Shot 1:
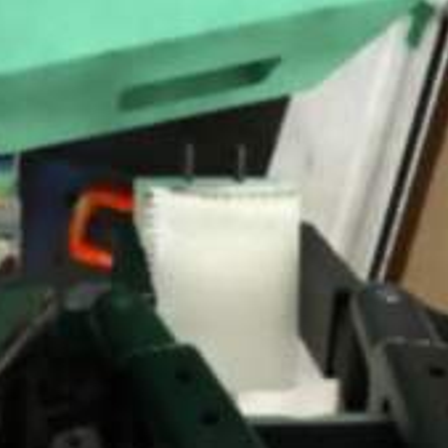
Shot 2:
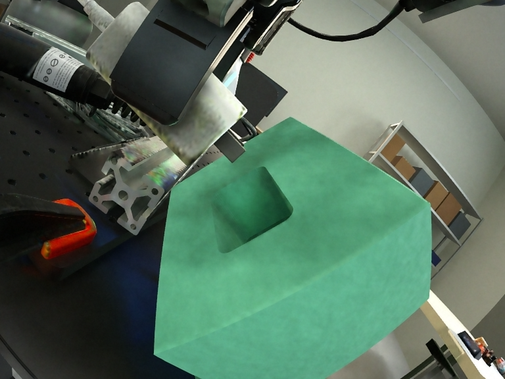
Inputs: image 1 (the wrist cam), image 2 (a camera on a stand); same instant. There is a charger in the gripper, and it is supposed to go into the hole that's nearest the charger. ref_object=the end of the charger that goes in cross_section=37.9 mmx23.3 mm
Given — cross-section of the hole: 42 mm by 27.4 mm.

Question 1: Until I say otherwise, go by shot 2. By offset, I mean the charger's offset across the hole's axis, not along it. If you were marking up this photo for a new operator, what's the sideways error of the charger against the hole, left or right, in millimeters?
Right, 7.6 mm
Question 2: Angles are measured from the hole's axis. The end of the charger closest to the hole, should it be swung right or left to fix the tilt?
It should be swung left.
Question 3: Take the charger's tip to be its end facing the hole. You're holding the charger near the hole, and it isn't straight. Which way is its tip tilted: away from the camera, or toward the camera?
toward
